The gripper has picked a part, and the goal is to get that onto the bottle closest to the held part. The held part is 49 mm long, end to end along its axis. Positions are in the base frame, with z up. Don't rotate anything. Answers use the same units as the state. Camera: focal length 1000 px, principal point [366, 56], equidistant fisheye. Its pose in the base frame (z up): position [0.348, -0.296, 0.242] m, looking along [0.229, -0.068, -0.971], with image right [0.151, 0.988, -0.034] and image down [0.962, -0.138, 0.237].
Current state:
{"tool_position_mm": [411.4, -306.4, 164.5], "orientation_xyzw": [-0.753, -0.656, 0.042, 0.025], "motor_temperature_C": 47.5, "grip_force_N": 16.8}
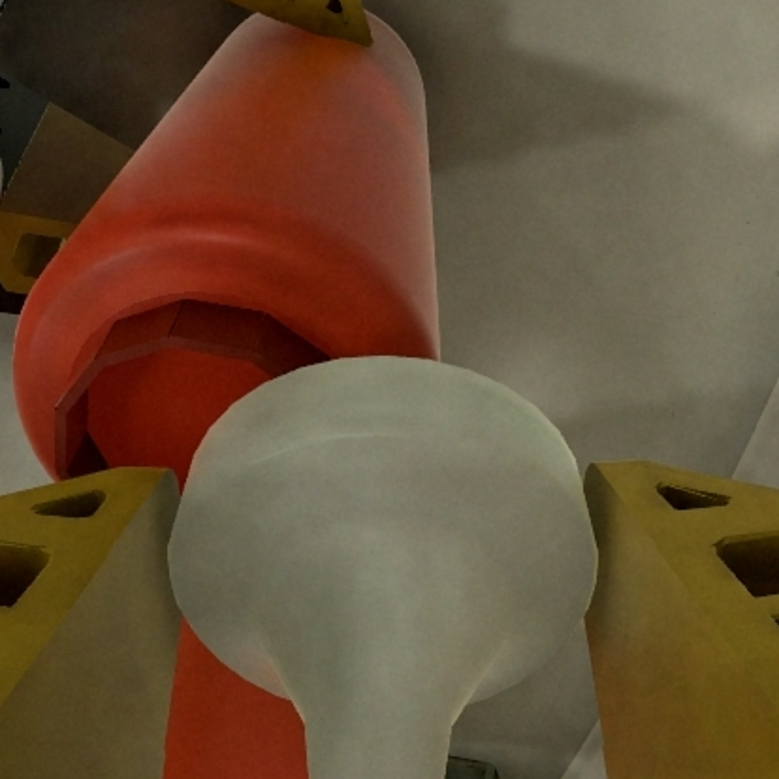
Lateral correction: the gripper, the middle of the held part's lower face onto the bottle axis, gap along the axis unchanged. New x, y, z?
[409.6, -326.8, 164.5]

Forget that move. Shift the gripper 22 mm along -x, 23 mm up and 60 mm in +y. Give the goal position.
[389.4, -246.4, 187.5]
